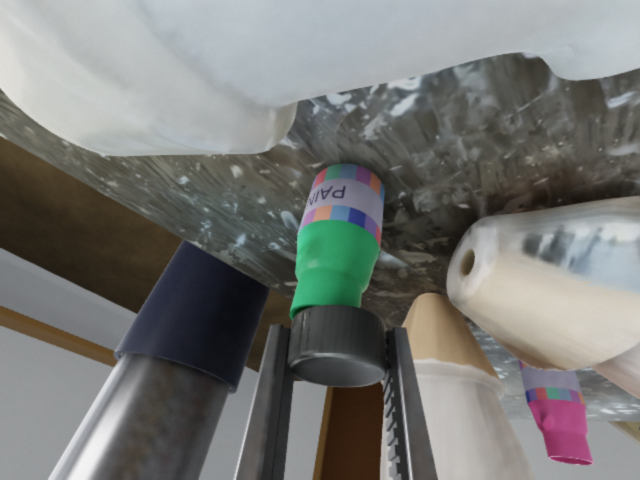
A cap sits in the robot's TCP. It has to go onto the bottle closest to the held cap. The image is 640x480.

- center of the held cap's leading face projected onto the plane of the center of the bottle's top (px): (339, 319)
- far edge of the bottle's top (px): (321, 335)
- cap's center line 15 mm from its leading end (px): (336, 366)
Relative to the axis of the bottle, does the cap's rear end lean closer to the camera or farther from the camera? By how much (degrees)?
closer, 1.1°
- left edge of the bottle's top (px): (289, 314)
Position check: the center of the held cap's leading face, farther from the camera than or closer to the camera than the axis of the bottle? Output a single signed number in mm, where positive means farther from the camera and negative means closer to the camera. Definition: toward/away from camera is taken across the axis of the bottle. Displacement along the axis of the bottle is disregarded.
-4
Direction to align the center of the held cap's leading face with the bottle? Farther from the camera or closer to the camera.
farther
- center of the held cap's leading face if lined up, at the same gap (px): (322, 328)
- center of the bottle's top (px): (323, 321)
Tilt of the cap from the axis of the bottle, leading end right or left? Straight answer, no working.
left
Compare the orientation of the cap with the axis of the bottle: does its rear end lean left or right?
right
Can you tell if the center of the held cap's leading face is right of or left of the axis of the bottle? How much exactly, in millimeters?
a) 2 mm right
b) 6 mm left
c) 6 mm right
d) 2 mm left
c
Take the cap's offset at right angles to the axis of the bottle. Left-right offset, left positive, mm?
-6 mm
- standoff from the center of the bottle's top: 3 mm
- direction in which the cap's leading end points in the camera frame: [0.07, -0.76, 0.64]
